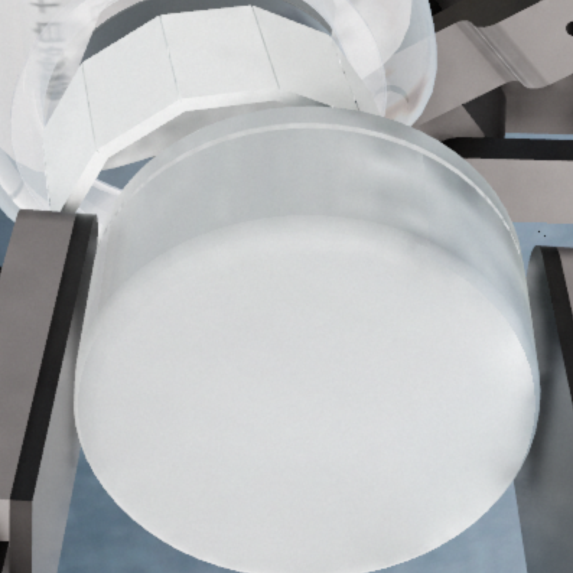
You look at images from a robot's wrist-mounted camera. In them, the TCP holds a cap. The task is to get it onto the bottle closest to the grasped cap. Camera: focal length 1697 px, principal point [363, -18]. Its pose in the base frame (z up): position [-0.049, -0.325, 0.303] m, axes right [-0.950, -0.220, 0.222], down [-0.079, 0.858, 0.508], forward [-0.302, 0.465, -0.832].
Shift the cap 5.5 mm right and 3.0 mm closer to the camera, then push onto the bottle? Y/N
No. That move goes the wrong way. Tilt the cap's tail end 10.6 deg right and 4.8 deg farther from the camera, pivoting on its leading end. Move the cap 5.5 mm left and 3.0 mm closer to the camera. Then push it straight on.
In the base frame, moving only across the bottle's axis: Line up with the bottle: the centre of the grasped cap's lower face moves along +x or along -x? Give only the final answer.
+x
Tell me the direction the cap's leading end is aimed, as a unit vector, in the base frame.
[-0.20, 0.00, -0.98]
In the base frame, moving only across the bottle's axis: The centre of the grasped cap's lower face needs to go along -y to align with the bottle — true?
Yes
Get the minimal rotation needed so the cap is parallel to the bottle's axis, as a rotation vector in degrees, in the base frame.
[0, -12, 0]
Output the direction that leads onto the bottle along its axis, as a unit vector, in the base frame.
[0.00, 0.00, -1.00]
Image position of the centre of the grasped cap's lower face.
[308, 285]
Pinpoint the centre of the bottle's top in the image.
[234, 238]
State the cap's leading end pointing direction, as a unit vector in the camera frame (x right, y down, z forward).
[-0.03, -0.48, 0.88]
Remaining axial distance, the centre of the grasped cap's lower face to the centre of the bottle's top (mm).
5.9 mm
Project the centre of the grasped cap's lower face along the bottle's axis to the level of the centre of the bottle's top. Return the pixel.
[296, 245]
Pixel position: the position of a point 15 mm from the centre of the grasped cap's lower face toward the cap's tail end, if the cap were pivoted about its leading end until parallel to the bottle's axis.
[341, 398]
